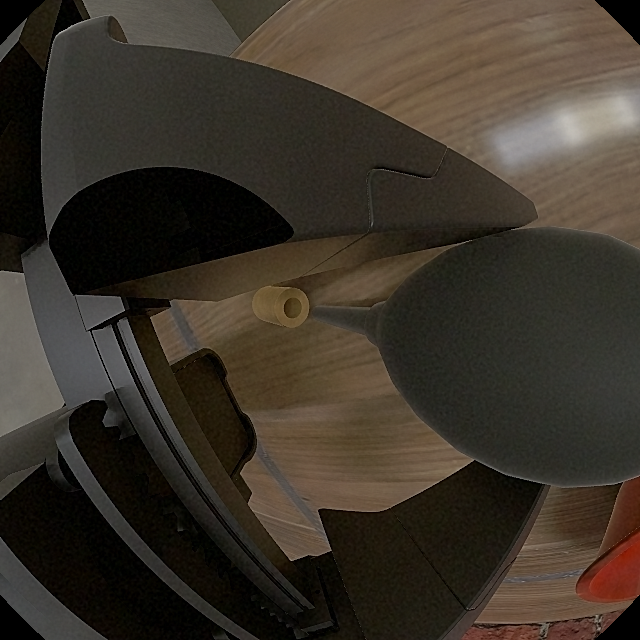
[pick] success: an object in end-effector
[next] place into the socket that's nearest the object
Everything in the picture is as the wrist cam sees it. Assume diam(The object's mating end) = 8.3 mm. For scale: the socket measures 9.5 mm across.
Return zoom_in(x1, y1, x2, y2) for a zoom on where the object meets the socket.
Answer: zoom_in(280, 240, 390, 350)
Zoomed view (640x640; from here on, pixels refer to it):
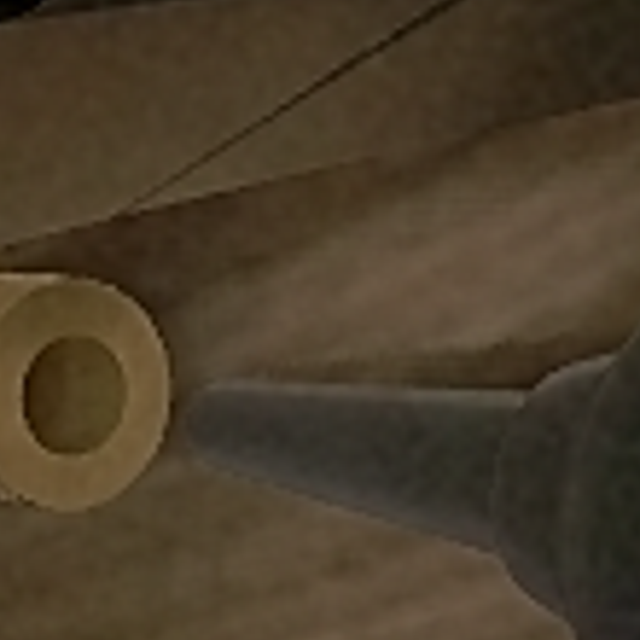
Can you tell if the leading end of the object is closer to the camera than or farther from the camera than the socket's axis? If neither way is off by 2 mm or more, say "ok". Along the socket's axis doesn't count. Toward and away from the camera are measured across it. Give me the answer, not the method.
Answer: farther
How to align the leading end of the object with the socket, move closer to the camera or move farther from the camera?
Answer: closer
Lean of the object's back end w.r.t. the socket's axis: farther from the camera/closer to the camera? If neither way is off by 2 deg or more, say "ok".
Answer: closer
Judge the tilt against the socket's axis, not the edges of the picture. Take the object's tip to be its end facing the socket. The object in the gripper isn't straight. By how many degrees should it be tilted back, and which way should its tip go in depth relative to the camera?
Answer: 3.5°, tip toward the camera
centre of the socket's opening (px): [74, 395]
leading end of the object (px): [218, 423]
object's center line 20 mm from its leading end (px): [386, 450]
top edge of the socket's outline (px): [85, 334]
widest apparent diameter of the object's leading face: 90 px
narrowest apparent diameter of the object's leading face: 75 px
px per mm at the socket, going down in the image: 12.9
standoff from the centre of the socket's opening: 11.6 mm
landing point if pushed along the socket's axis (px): [132, 408]
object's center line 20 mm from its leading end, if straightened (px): [400, 455]
